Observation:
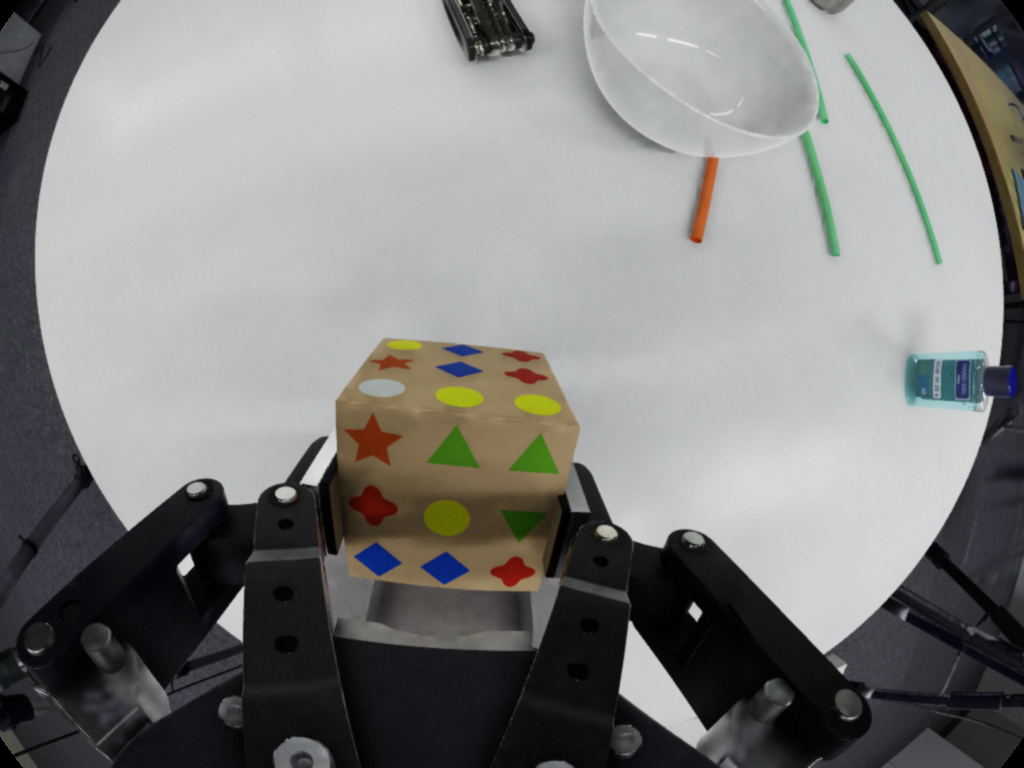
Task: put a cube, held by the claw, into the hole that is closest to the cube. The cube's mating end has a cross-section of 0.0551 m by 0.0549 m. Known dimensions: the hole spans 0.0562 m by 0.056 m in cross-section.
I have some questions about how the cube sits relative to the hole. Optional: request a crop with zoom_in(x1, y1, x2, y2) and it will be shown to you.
zoom_in(230, 240, 690, 700)
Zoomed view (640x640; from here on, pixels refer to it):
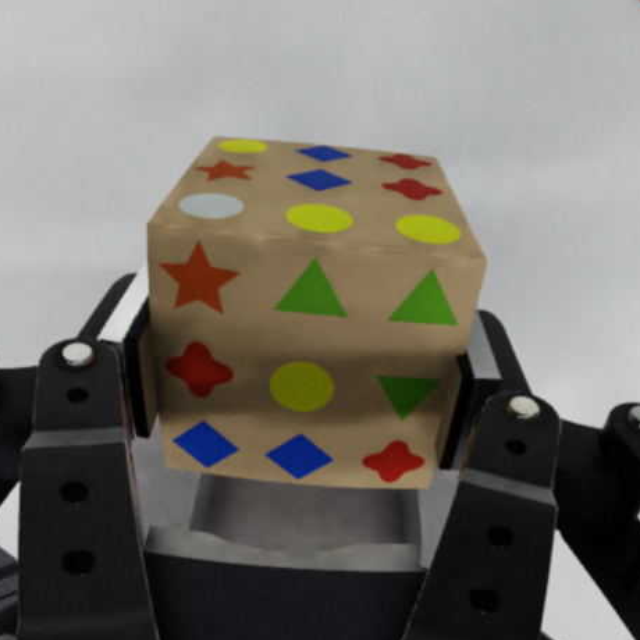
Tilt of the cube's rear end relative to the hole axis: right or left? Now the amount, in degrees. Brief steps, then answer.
Leading end at x=305, y=402
50 mm back along its center line: x=316, y=203
If it were straight, that would be at x=319, y=213
The difference has a component of 4.1 px left
At about 5.25 px/mm, that's 4.1 / 5.25 = 0.8 mm
Its rear end leans asin(0.8 / 50) = 1° that way, so its leading end points right
Answer: 1° left
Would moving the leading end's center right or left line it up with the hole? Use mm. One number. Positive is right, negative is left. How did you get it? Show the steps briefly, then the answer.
Leading end at x=305, y=402, hole at x=310, y=468
Gap along the axis ≈ 25.7 mm
Pushed straight in, it lands at x=301, y=468
Its miss has a component of 8.7 px left
Scale that way ≈ 3.83 px/mm
Offset = 8.7 / 3.83 = 2.3 mm
Answer: 2.3
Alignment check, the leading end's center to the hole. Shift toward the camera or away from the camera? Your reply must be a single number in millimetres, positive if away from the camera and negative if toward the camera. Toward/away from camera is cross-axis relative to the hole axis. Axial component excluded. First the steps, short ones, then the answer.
Leading end at x=305, y=402, hole at x=310, y=468
Gap along the axis ≈ 25.7 mm
Pushed straight in, it lands at x=301, y=468
Its miss has a component of 1.0 px toward the camera
Scale that way ≈ 2.92 px/mm
Offset = 1.0 / 2.92 = 0.3 mm
Answer: 0.3
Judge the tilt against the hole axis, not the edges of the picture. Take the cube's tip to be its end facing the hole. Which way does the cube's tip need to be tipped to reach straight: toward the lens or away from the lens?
Away from the lens, by 5°.
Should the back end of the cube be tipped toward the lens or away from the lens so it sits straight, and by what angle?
Toward the lens, 5°
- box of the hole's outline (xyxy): [185, 385, 425, 563]
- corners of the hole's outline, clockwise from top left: x=221, y=385, x=408, y=401, x=425, y=563, x=185, y=545
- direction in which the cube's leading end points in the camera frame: [-0.11, 0.93, 0.35]
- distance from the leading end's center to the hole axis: 2.3 mm
